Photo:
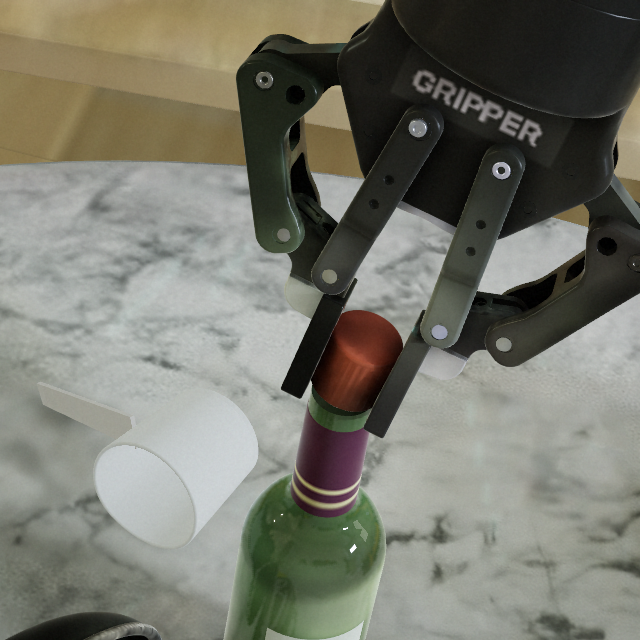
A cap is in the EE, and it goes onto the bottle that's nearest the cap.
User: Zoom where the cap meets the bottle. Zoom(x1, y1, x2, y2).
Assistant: zoom(270, 280, 440, 450)
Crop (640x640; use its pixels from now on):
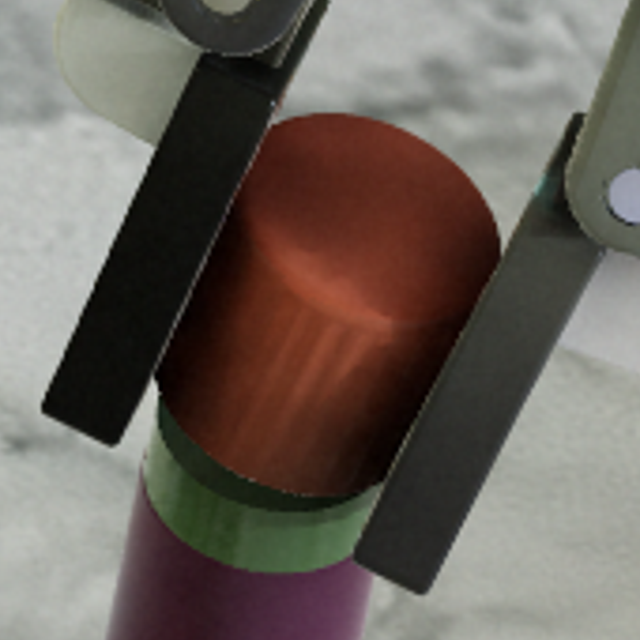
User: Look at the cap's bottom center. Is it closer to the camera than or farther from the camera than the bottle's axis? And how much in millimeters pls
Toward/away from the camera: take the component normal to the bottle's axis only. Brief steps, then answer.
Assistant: Bottom at (286, 386), bottle at (277, 421)
Gap along the axis ≈ 6.1 mm
Pushed straight on, it lands at (276, 435)
Its miss has a component of 14.7 px closer to the camera
Scale that way ≈ 8.61 px/mm
Offset = 14.7 / 8.61 = 1.7 mm
=> closer, 1.7 mm
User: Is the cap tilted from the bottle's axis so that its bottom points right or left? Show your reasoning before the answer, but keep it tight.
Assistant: Bottom at (286, 386)
20 mm back along its center line: (361, 229)
If it were straight, that would be at (319, 218)
The difference has a component of 43.6 px right
At about 12.31 px/mm, that's 43.6 / 12.31 = 3.5 mm
Its tail end leans asin(3.5 / 20) = 10° that way, so its bottom points left
=> left
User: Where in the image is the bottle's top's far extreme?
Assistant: (294, 334)
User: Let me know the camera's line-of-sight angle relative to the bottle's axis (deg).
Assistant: 44°
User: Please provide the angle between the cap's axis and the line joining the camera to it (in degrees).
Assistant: 45°
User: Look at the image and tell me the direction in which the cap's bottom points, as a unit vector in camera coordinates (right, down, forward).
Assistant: [-0.30, 0.66, 0.69]
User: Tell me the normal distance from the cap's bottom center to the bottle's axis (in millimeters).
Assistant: 1.7 mm
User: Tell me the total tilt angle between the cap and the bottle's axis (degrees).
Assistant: 10°
